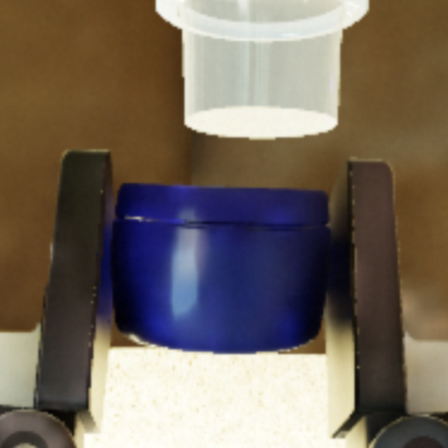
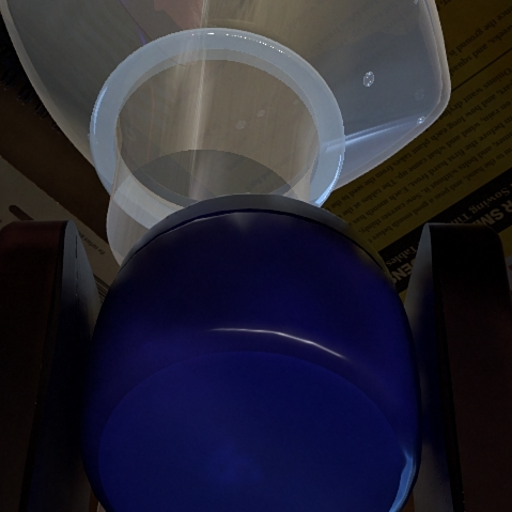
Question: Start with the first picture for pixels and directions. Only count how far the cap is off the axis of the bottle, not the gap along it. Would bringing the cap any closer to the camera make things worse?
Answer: Yes
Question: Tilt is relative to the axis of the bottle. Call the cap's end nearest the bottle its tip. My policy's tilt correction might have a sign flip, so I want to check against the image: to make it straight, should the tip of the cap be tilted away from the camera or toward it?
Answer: The tip should be tilted away from the camera.
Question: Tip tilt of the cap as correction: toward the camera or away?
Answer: As correction, the tip should be tilted 7° away from the camera.
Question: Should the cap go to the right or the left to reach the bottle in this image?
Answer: The right
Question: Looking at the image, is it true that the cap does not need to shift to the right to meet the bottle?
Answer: No
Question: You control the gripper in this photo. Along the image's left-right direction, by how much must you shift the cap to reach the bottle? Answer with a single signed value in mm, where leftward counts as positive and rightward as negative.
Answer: -5 mm
